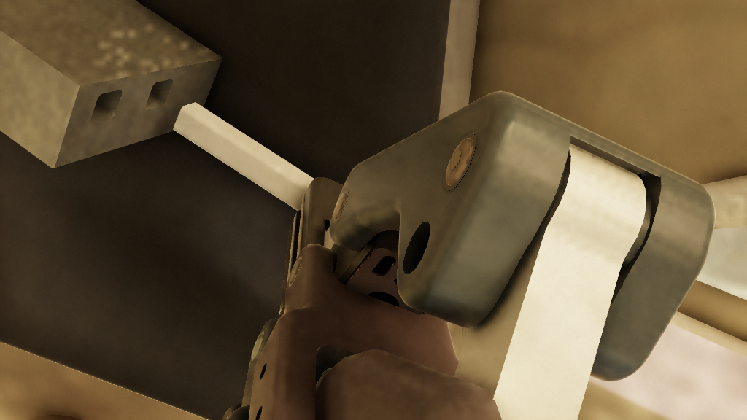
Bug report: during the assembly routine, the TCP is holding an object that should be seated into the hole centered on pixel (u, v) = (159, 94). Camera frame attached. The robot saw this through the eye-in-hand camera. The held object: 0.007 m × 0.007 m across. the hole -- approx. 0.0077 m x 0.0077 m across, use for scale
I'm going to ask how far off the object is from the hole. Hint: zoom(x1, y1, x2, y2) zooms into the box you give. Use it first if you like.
zoom(110, 0, 320, 210)
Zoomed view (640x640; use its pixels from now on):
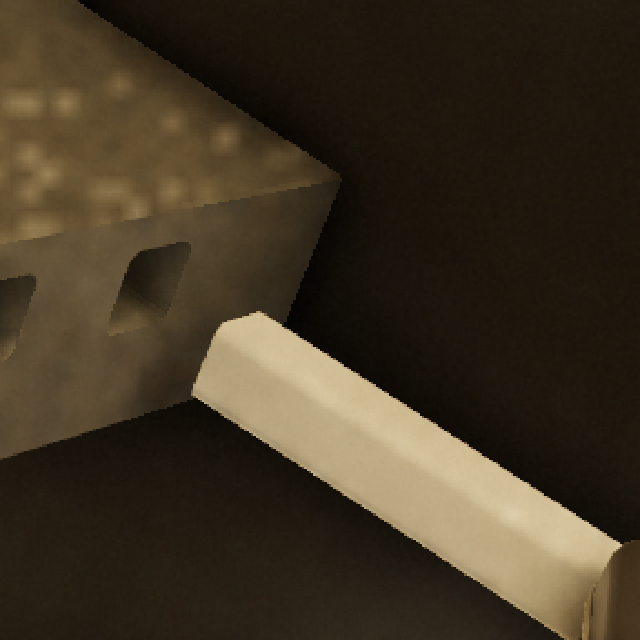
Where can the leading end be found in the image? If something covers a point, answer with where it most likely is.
[227, 353]
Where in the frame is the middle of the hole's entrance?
[149, 288]
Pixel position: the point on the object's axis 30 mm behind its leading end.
[534, 552]
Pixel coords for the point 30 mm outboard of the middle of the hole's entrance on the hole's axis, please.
[452, 496]
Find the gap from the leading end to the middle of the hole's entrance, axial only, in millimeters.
5.5 mm
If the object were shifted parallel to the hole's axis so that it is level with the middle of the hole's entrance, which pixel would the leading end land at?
[175, 318]
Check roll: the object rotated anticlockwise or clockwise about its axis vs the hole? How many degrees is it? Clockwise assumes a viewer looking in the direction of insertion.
Clockwise, 2 deg
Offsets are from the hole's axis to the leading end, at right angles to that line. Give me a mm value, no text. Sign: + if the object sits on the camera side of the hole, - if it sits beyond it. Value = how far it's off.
-6.4
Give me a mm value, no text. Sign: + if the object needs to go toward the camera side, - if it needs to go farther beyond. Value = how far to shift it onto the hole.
6.4
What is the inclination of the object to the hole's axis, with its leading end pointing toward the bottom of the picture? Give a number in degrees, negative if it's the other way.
1
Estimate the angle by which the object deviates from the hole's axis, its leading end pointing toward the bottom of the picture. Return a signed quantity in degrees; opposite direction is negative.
1
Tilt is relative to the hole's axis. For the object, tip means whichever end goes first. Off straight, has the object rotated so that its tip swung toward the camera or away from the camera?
Toward the camera
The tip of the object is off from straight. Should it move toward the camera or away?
away
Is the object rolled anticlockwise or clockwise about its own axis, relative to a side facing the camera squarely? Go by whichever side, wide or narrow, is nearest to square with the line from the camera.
Anticlockwise
